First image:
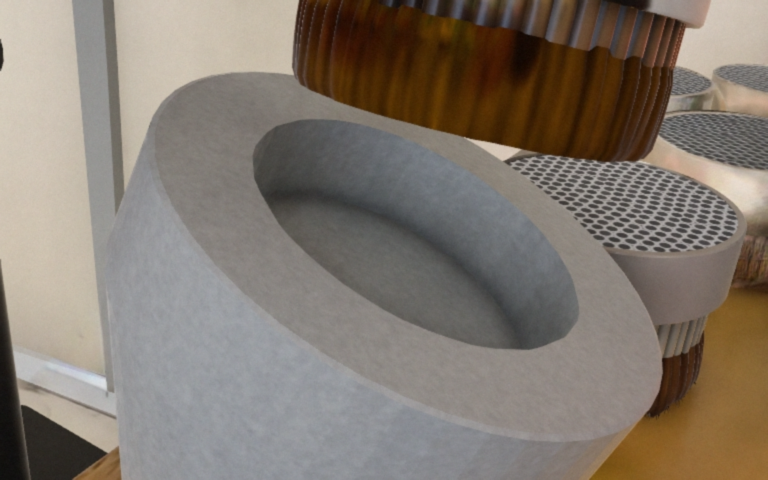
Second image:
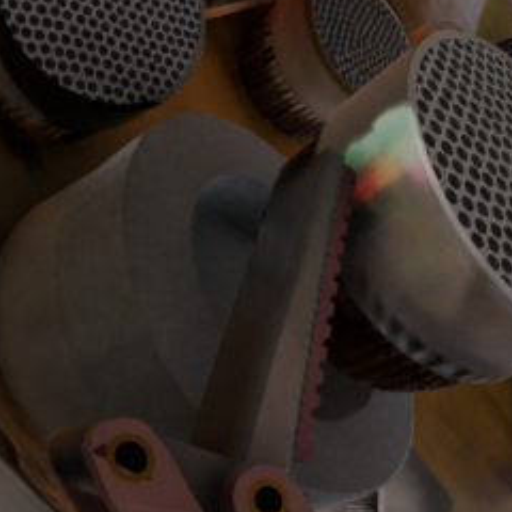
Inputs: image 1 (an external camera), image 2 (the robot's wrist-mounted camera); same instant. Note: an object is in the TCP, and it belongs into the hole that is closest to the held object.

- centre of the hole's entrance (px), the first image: [422, 221]
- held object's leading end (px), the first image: [467, 114]
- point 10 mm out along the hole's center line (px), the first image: [442, 186]
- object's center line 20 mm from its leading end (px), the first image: [491, 17]
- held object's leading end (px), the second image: [375, 264]
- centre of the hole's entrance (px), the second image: [293, 292]
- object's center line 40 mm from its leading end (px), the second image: [482, 203]
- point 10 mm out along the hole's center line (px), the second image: [318, 278]
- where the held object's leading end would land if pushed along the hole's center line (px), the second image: [299, 306]
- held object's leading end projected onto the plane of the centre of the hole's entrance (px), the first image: [407, 219]

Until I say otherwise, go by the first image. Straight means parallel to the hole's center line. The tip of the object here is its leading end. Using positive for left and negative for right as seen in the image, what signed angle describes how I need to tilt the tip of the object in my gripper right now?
16°

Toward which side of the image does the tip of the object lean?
Right

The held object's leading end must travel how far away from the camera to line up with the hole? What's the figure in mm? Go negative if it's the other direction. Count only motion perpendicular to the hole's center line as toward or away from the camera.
3

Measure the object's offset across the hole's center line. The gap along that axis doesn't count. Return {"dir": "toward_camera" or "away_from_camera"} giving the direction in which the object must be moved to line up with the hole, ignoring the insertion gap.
{"dir": "away_from_camera"}

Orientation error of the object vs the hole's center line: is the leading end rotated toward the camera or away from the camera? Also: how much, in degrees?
toward, 12°

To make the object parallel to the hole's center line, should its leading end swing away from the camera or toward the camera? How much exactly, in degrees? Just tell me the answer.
away, 12°

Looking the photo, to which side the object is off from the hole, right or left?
Left

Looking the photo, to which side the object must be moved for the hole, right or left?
Right

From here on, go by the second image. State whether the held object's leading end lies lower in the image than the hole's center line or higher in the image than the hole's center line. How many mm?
lower, 4 mm

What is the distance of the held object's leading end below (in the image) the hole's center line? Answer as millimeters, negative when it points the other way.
4
